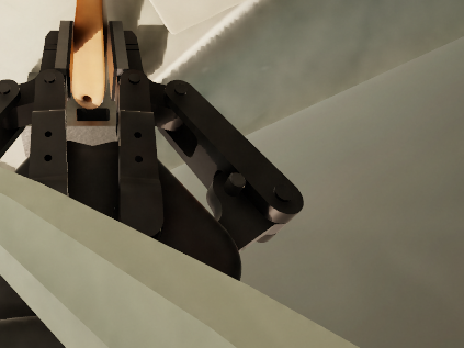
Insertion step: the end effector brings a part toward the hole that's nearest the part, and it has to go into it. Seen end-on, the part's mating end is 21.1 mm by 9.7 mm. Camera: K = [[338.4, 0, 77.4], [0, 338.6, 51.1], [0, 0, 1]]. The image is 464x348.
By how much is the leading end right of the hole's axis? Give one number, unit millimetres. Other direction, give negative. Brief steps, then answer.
Leading end at (89, 104), hole at (92, 114)
Gap along the axis ≈ 1.1 mm
Pushed straight in, it lands at (89, 105)
Its miss has a component of 3.6 px left
Scale that way ≈ 1.53 px/mm
Offset = 3.6 / 1.53 = 2.4 mm
Final answer: -2.4
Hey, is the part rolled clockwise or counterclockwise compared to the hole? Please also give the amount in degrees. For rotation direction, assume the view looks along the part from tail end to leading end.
clockwise, 15°
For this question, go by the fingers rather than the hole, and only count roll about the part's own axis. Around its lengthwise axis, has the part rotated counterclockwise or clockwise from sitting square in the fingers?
clockwise
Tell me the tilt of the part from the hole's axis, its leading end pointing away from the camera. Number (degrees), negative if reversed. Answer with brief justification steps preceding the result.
If it were straight, the part would be seen about 40° from end-on
It's seen about 37° from end-on
Its tail end leans 40 - 37 = 3° towards the camera, so its leading end points away from the camera
Final answer: +3
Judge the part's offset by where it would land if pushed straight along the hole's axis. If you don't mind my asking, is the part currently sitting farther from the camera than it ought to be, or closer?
farther
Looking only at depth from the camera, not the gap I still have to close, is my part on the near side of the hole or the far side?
It's on the far side.
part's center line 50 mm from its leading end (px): (89, 49)
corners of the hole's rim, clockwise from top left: (75, 108), (109, 108), (110, 121), (75, 121)
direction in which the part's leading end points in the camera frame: [0.02, 0.72, 0.69]
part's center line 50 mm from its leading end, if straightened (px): (89, 46)
